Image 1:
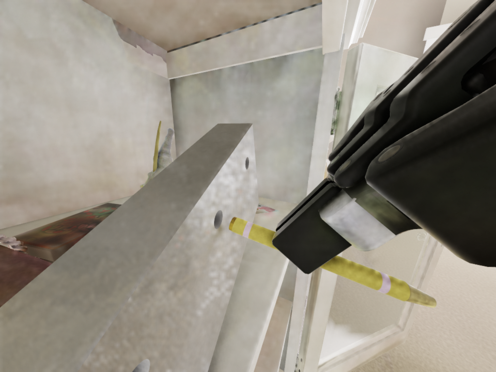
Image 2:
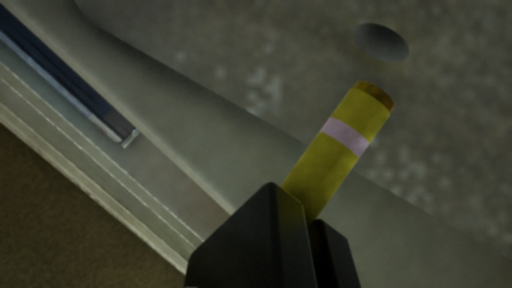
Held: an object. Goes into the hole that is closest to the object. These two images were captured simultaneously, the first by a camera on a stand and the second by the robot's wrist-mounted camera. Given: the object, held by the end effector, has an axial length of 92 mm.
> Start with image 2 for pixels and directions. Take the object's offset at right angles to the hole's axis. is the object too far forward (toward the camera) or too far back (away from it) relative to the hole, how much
too far back, 6.9 mm
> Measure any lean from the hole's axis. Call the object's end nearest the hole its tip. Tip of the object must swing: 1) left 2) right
1
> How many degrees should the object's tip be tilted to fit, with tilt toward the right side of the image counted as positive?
-7°
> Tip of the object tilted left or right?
Right
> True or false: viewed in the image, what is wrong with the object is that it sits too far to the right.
True
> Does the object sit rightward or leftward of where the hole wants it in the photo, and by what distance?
Rightward, 3.3 mm
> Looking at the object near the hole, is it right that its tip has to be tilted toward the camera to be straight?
No
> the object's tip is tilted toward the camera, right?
yes
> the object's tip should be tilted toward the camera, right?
no
